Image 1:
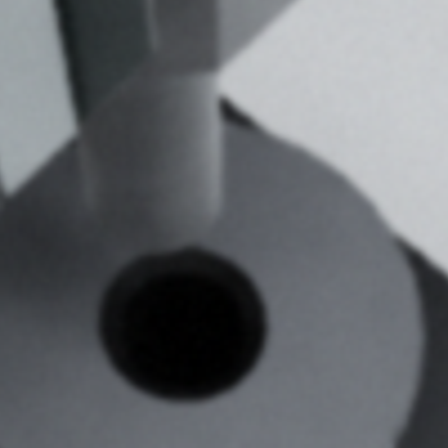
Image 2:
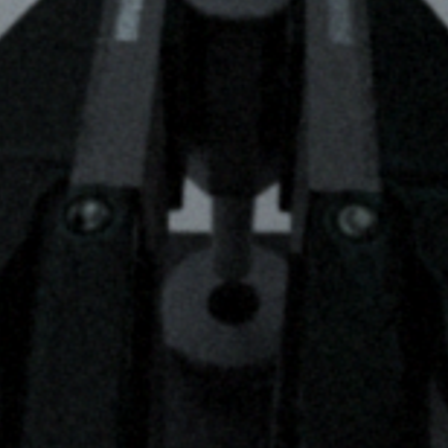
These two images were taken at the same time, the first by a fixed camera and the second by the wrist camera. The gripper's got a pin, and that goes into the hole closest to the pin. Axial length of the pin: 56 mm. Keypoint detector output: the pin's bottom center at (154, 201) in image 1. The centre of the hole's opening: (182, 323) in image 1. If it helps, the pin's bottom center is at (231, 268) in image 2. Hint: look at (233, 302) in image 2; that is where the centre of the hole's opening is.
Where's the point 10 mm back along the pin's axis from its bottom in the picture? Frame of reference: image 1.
(145, 105)

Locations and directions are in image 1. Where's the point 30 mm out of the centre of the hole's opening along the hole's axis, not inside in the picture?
(192, 53)

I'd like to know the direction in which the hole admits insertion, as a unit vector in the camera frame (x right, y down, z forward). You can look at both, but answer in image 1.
[0.18, 0.39, 0.90]

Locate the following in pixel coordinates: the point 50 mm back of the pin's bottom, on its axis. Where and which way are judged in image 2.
(236, 15)

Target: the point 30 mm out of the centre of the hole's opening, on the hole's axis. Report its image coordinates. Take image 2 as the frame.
(231, 182)

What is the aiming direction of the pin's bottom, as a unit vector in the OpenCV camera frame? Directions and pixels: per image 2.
[0.00, 0.64, 0.77]

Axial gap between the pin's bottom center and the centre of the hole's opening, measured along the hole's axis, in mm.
12.6 mm

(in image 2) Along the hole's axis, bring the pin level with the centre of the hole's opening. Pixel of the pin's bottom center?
(232, 313)

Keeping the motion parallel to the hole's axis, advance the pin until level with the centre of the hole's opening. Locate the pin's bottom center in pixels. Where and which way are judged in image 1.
(155, 295)

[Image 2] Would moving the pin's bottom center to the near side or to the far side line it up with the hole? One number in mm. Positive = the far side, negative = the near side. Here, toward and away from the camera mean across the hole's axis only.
2.0

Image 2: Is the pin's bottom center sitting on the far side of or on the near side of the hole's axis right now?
near side

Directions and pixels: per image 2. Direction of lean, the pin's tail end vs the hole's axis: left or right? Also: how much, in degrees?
right, 1°

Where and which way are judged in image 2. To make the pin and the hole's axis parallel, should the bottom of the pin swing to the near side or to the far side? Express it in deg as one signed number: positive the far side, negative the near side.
-2

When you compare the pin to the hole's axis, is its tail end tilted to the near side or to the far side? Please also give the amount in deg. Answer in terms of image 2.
near side, 2°

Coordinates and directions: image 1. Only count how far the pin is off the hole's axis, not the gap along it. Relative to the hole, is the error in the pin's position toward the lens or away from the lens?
Away from the lens

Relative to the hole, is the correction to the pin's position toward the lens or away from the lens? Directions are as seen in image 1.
Toward the lens

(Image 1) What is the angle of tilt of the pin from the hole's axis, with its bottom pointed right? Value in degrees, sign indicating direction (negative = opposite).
2
